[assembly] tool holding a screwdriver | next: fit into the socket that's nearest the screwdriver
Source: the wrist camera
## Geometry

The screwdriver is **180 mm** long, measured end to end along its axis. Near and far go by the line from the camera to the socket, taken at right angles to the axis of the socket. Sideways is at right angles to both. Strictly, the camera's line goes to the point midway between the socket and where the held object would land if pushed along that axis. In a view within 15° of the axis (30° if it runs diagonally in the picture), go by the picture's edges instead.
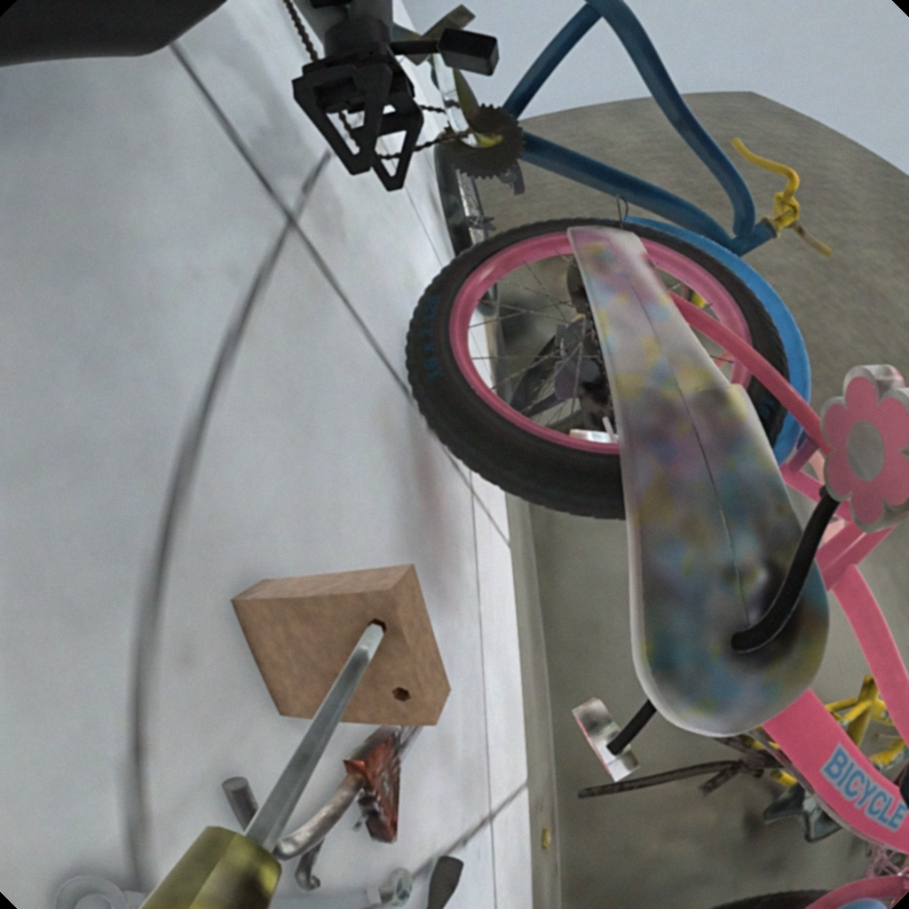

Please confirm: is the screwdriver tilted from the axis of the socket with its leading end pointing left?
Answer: yes
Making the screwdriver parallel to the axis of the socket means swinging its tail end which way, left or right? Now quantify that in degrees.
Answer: left, 7°
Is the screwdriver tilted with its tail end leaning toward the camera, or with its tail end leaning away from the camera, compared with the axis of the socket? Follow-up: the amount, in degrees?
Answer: toward, 8°
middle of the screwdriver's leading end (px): (375, 631)
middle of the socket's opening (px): (377, 627)
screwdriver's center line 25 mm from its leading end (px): (356, 667)
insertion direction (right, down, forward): [0.23, -0.13, 0.96]
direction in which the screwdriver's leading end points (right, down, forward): [0.06, -0.09, 0.99]
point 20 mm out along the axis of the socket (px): (354, 655)
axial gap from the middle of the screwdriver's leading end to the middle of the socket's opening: 3 mm
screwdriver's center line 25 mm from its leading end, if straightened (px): (344, 668)
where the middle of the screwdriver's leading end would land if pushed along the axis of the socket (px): (378, 627)
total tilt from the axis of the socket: 10°
